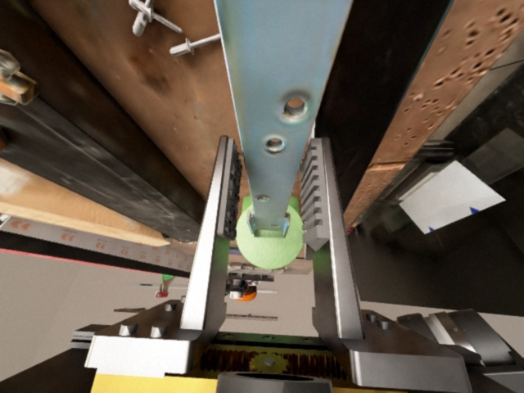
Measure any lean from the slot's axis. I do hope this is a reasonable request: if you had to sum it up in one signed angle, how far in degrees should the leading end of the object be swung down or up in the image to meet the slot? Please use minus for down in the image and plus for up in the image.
+11°
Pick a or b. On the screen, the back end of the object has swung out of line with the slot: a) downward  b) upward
b
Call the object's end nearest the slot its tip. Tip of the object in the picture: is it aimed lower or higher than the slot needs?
lower
